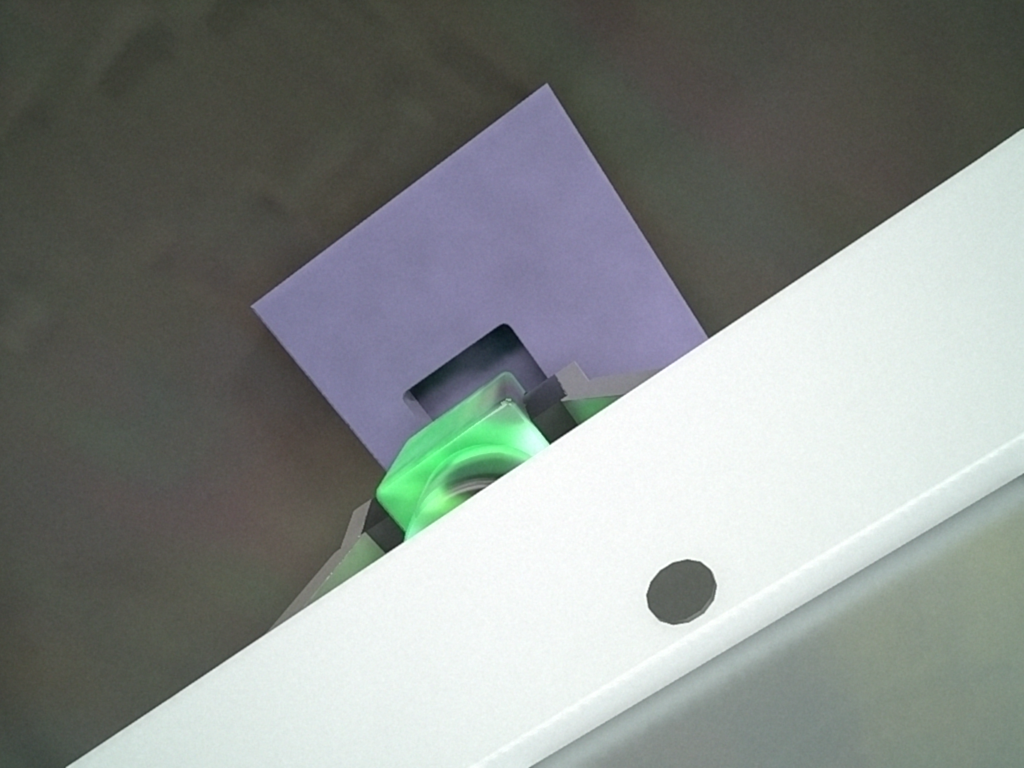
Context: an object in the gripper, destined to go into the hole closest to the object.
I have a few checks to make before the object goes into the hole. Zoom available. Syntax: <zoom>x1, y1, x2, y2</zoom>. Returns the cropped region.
<zoom>350, 250, 730, 630</zoom>
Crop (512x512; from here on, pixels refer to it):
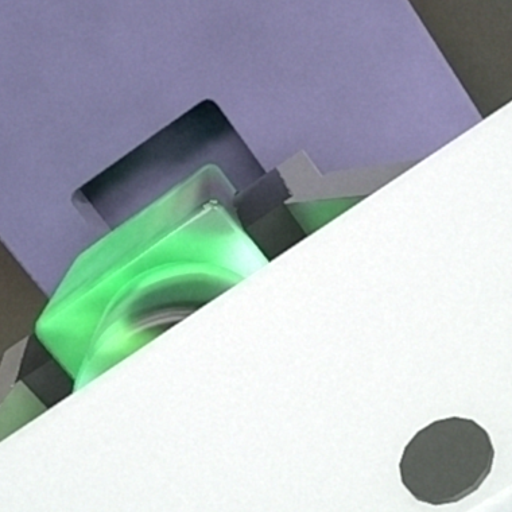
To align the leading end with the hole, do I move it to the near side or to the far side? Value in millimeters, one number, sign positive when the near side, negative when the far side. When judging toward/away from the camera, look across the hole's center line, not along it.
10.4
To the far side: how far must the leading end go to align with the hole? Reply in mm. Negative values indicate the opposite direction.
-10.4
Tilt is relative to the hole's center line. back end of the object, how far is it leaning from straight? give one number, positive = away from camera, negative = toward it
-2°
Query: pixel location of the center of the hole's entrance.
(190, 215)
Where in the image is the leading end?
(194, 277)
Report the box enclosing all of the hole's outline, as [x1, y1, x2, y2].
[66, 92, 310, 330]
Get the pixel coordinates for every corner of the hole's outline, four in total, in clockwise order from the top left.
(66, 196), (209, 92), (310, 233), (171, 330)
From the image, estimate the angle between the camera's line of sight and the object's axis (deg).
18°
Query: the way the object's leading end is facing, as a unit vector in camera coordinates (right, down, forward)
[-0.02, -0.18, 0.98]
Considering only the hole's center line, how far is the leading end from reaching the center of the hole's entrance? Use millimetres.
Unclear from nearly end-on: roughly 0 to 15 mm. A look from the side would settle it.
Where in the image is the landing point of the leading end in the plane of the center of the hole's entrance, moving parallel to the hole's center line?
(193, 267)
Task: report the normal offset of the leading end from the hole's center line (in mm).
10.4 mm
